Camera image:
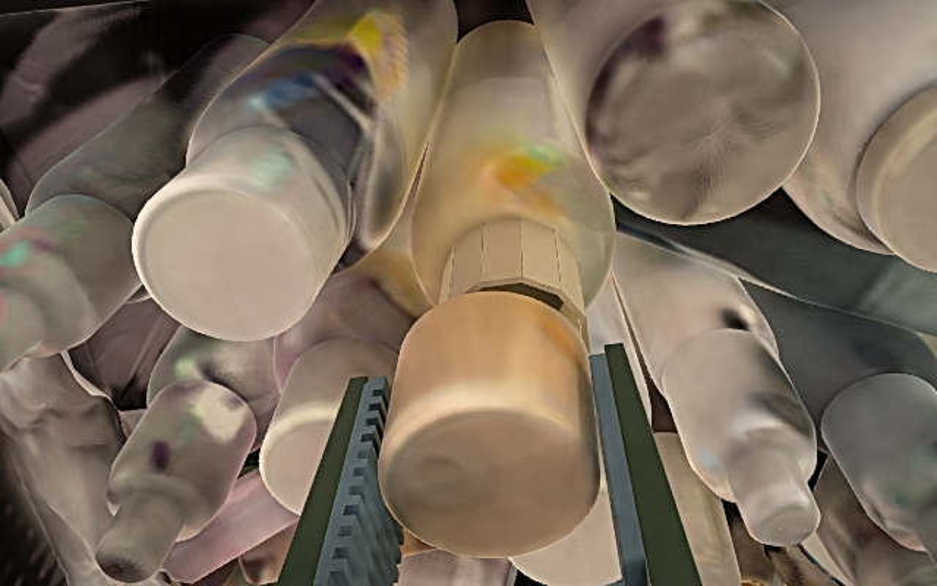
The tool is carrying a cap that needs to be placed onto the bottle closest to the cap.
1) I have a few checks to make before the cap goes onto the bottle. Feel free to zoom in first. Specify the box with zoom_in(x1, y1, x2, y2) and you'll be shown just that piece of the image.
zoom_in(340, 206, 720, 586)
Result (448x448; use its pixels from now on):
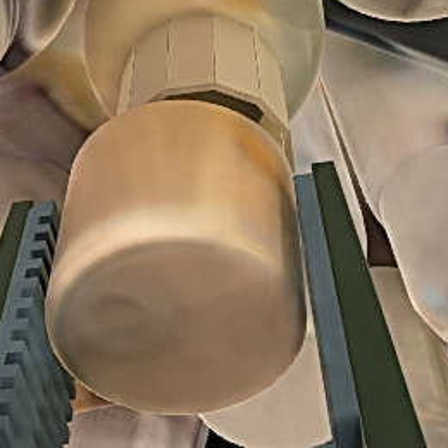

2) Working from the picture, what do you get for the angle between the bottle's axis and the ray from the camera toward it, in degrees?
35°

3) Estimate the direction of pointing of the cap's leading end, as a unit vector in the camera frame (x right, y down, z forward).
[0.04, -0.53, 0.85]

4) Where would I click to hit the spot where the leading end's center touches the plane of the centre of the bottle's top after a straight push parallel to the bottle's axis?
(181, 163)

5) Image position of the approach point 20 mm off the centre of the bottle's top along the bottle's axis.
(203, 233)

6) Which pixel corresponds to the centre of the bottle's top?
(203, 162)
